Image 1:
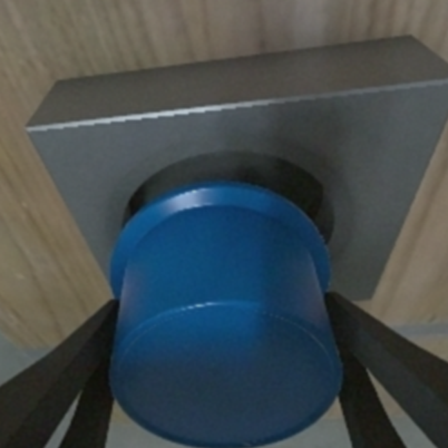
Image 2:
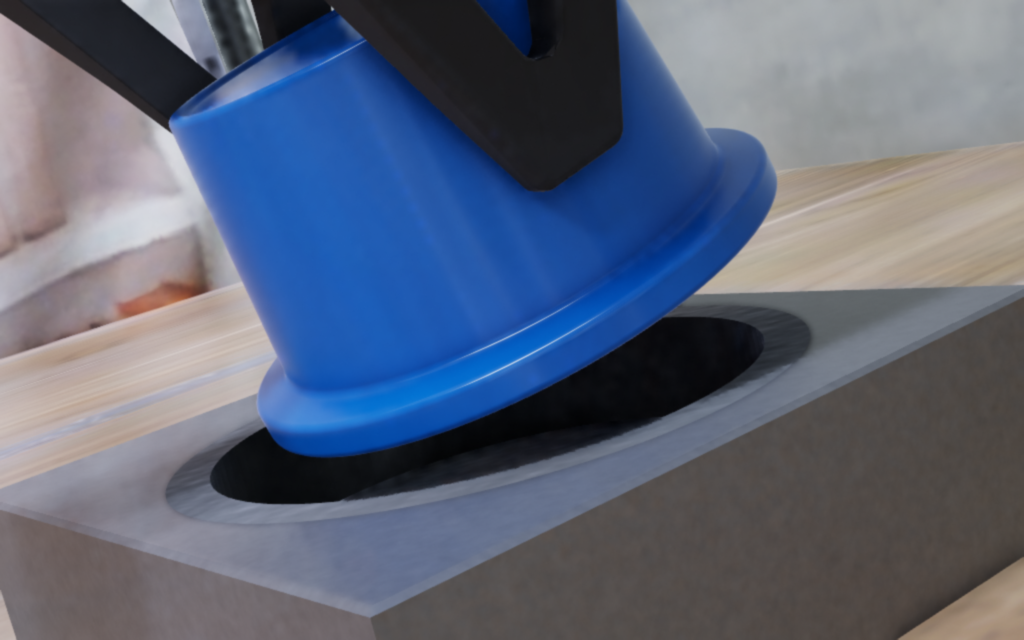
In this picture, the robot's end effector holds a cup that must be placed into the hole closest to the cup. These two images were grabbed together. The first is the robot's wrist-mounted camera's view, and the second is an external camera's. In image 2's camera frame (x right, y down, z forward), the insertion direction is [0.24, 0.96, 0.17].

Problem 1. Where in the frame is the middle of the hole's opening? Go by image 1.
(226, 237)
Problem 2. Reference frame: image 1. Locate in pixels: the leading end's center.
(218, 277)
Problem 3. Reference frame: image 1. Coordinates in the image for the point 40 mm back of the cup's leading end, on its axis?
(223, 369)
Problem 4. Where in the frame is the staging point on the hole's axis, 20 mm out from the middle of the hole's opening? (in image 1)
(229, 279)
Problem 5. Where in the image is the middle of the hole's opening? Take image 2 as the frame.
(486, 399)
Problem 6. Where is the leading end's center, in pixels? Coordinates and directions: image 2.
(518, 295)
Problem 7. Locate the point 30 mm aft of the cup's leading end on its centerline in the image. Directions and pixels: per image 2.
(421, 113)
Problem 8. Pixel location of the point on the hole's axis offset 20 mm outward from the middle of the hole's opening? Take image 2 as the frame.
(452, 268)
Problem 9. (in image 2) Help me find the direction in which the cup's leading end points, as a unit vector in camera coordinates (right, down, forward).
[0.45, 0.84, 0.30]
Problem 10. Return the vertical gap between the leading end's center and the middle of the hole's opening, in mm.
13.7 mm
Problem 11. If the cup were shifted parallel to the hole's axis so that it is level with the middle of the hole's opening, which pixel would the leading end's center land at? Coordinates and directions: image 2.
(540, 384)
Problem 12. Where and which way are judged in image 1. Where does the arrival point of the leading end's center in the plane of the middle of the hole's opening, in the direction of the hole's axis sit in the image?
(217, 249)
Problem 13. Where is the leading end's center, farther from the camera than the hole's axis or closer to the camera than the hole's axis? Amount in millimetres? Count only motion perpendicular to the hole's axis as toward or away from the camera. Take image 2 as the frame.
Farther, 0.3 mm
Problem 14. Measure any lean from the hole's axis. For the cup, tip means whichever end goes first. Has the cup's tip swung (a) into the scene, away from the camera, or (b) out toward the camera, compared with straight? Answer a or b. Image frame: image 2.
a
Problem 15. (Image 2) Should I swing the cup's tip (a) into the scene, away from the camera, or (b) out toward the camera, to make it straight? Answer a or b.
b
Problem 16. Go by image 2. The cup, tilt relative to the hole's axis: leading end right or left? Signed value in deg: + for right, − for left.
14
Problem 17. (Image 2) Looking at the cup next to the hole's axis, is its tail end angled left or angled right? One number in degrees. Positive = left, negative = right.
14
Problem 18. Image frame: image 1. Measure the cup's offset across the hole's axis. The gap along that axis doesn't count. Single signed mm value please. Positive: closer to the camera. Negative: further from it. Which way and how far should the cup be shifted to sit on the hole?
7.2
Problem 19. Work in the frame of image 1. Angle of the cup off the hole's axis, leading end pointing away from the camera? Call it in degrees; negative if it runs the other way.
16
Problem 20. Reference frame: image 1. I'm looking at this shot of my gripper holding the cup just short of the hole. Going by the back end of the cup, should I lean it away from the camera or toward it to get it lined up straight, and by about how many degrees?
Away from the camera, 16°
